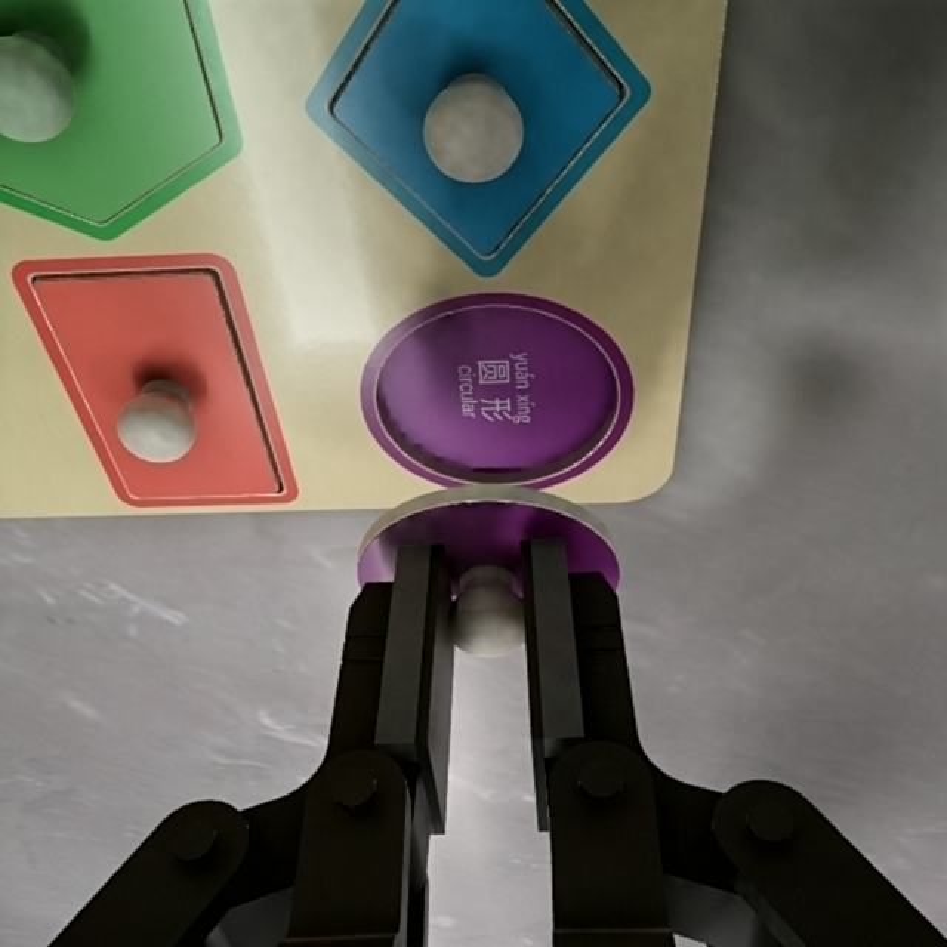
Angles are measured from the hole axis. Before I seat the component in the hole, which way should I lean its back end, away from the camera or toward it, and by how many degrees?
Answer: Toward the camera, by 4.1 degrees.
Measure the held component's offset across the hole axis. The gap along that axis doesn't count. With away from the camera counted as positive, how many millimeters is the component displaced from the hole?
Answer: 6.8 mm
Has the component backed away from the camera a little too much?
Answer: Yes
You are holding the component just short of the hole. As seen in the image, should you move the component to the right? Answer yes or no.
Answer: Yes
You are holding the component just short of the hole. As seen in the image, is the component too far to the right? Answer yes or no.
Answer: No
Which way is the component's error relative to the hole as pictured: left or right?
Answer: Left
